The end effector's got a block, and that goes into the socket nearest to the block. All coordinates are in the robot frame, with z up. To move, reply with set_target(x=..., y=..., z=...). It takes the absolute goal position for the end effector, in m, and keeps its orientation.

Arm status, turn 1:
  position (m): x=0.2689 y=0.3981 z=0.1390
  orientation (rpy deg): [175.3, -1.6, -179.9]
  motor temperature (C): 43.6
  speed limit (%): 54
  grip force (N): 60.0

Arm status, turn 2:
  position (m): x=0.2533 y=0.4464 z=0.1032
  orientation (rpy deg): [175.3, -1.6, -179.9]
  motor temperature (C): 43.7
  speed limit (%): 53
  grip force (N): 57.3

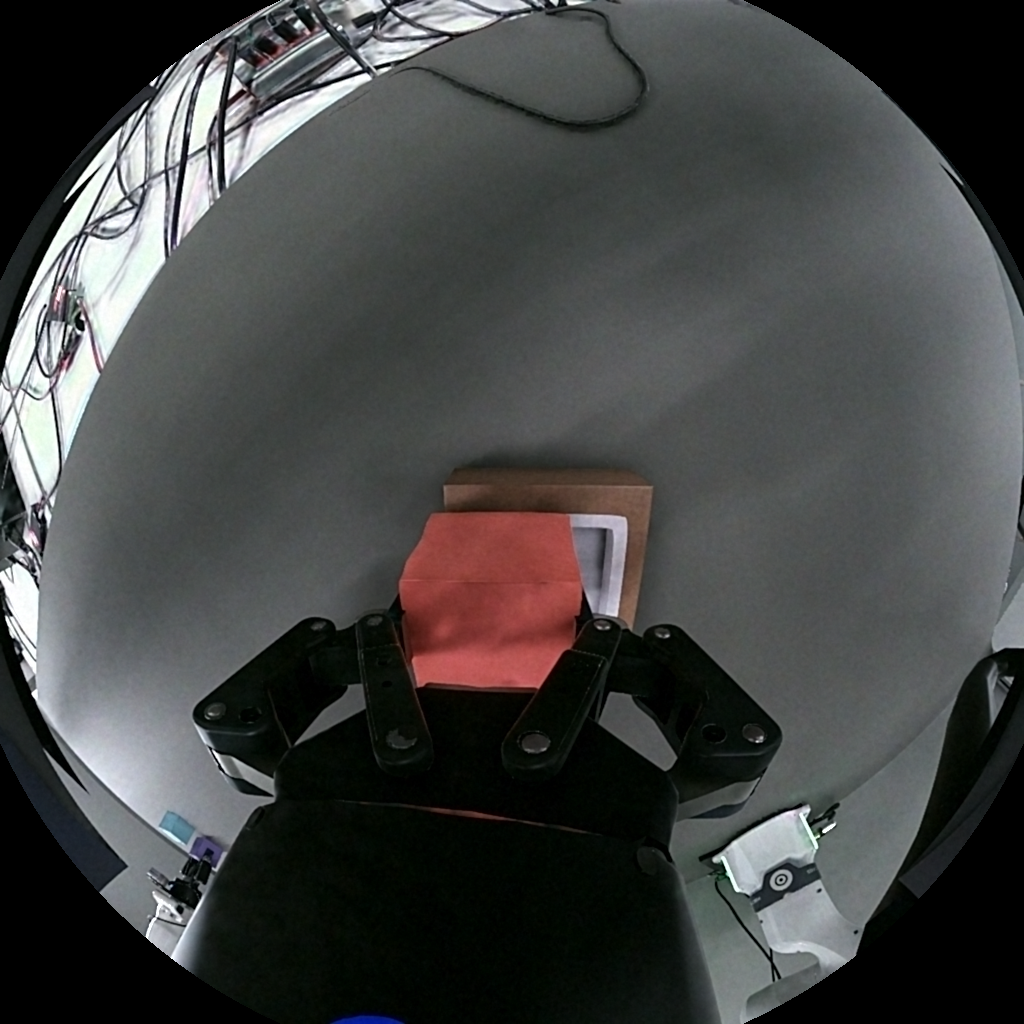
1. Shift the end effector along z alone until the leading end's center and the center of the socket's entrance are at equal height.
set_target(x=0.2533, y=0.4464, z=0.0974)
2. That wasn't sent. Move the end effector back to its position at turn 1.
set_target(x=0.2689, y=0.3981, z=0.1390)
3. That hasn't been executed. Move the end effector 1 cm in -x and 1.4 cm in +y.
set_target(x=0.2433, y=0.4604, z=0.1032)
